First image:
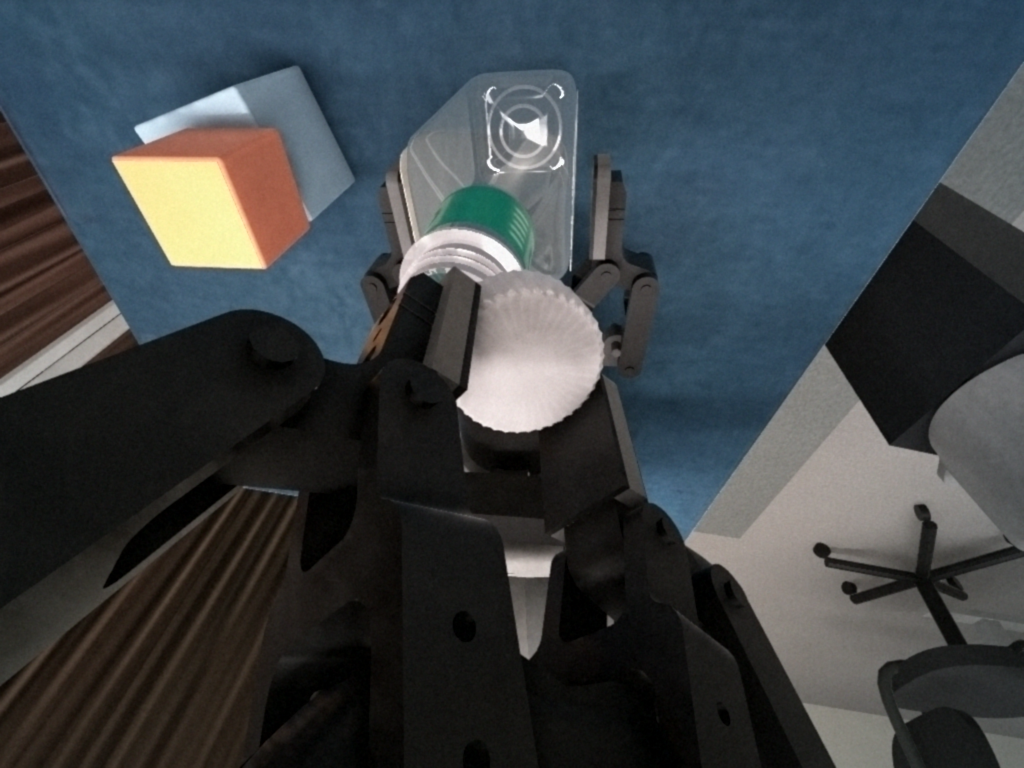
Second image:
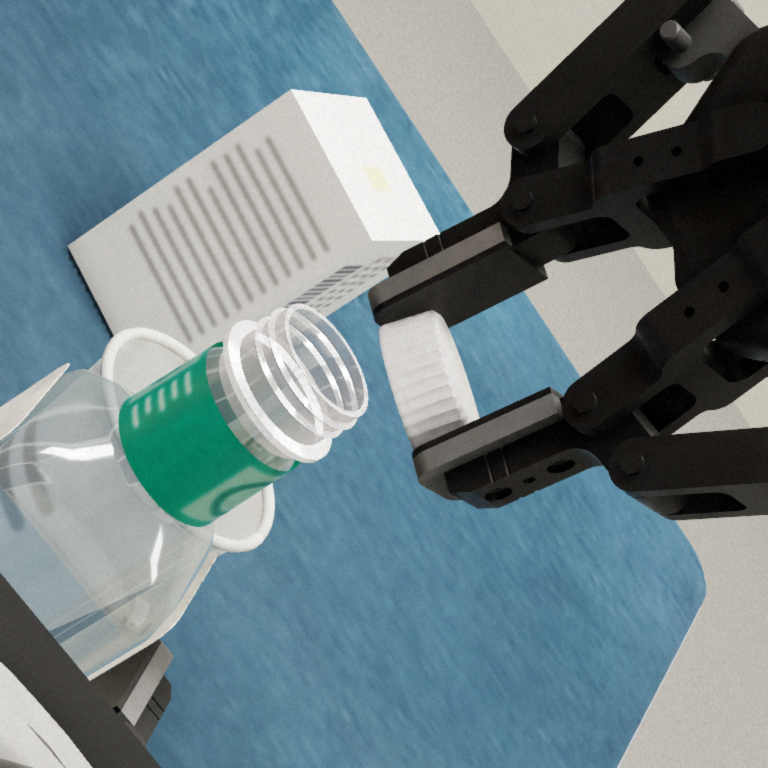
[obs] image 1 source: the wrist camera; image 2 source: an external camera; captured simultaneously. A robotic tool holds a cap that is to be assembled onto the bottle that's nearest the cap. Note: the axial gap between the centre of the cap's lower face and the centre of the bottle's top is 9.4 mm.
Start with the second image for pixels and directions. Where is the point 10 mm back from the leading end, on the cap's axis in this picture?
(445, 388)

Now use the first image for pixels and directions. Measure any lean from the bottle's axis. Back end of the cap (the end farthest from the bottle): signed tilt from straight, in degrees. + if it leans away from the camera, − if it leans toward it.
-17°

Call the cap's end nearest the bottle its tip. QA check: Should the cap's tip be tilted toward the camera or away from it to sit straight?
The tip should be tilted 17° toward the camera.

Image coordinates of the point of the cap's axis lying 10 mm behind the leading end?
(523, 360)

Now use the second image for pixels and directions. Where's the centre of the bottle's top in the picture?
(327, 359)

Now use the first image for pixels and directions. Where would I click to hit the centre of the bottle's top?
(452, 319)

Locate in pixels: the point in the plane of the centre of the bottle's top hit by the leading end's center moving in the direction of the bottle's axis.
(520, 321)

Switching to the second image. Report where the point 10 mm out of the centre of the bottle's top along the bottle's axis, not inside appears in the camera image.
(360, 338)

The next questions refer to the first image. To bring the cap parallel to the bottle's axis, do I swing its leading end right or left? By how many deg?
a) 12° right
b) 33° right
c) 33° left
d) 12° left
a

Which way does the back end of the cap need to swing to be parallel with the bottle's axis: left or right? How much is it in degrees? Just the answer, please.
12° left

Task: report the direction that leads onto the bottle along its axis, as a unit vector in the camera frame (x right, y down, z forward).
[0.12, -0.67, 0.73]

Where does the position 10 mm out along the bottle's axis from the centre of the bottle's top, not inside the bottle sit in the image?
(444, 341)

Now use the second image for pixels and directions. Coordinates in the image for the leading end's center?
(405, 401)

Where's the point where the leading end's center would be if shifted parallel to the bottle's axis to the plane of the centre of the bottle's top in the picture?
(373, 421)

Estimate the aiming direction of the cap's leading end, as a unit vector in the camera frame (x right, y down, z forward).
[-0.94, 0.31, 0.12]

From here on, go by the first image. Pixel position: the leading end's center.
(516, 342)

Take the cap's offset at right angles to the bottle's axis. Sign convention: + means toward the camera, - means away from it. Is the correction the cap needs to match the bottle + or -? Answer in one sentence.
The correction is -.

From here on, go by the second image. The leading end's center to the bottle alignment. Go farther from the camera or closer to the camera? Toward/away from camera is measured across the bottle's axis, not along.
closer

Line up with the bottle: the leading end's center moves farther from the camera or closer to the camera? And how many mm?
3.6 mm closer
